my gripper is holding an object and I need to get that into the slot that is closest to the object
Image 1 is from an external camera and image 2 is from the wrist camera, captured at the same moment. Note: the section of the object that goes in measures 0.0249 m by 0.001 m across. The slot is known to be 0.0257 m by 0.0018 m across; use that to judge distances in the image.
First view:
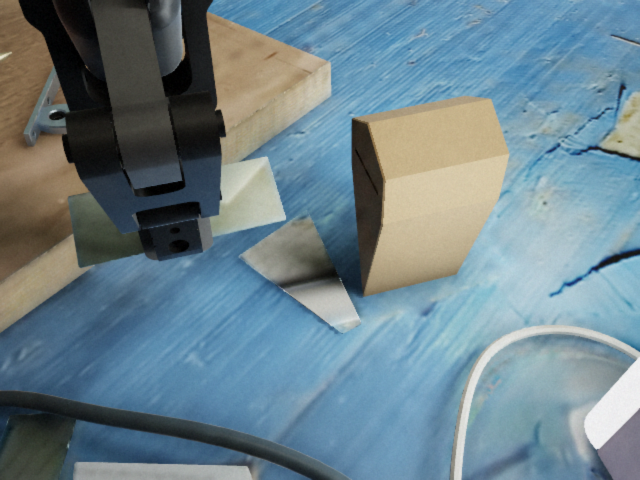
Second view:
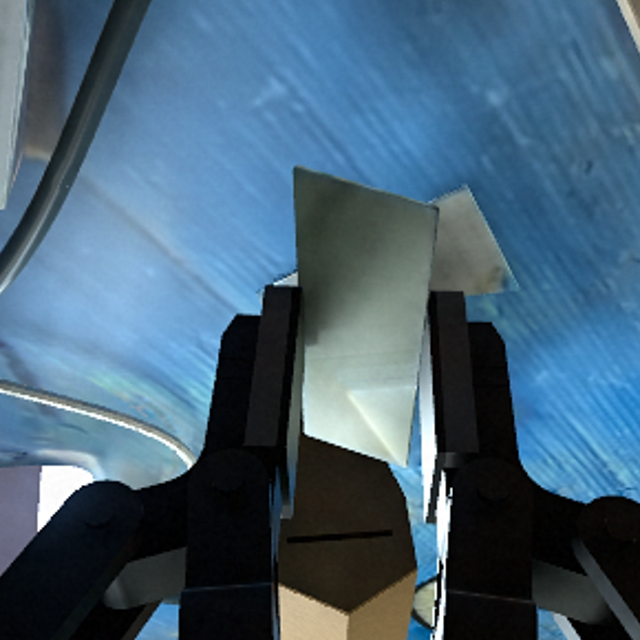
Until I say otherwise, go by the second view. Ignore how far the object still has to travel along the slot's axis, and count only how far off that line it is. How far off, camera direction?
2 mm too far from the camera.
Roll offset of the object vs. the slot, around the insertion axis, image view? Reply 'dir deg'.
cw 29.4
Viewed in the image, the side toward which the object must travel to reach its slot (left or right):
Left
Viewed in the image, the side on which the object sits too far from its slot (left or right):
Right
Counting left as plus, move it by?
3 mm
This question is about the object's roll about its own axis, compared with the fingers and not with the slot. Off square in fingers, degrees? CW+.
+22.2°
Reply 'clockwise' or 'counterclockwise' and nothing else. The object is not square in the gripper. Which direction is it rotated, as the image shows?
clockwise
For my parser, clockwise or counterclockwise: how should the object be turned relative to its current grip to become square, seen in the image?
counterclockwise
